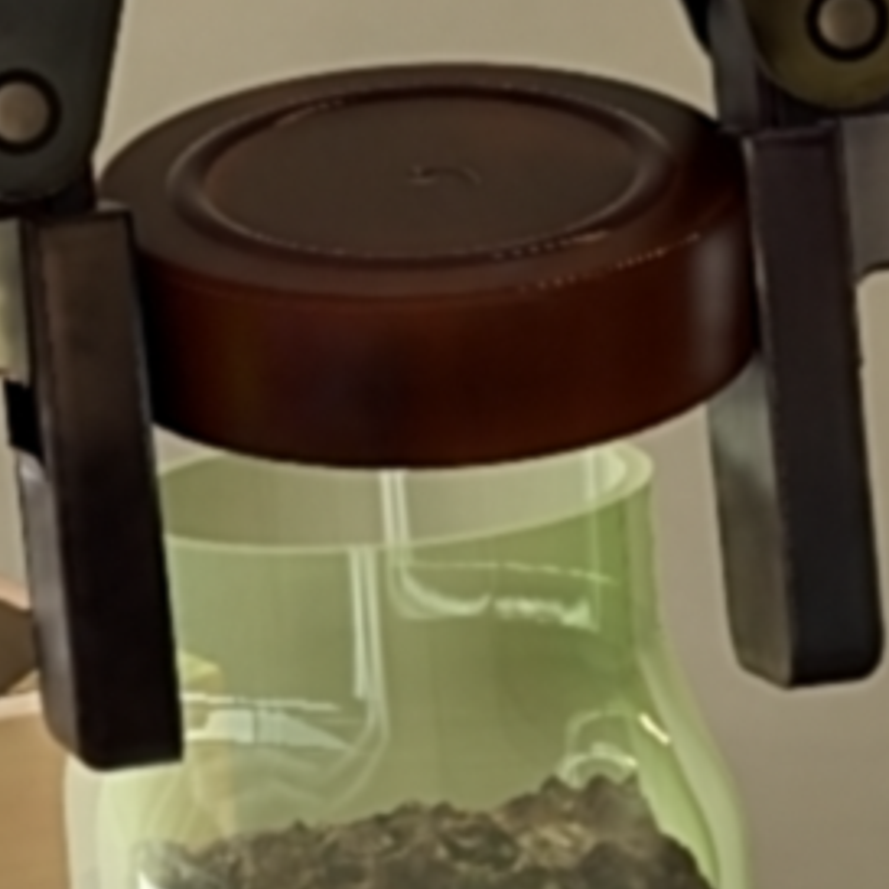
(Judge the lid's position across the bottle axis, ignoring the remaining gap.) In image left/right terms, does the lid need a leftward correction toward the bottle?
Yes

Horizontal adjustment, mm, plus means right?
-4.5 mm

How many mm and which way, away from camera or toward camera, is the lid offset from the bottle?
7.1 mm toward the camera.

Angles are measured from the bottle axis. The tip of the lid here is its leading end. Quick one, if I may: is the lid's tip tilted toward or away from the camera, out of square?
Away

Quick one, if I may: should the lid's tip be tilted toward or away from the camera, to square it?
Toward

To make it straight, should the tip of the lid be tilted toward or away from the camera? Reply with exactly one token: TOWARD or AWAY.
TOWARD
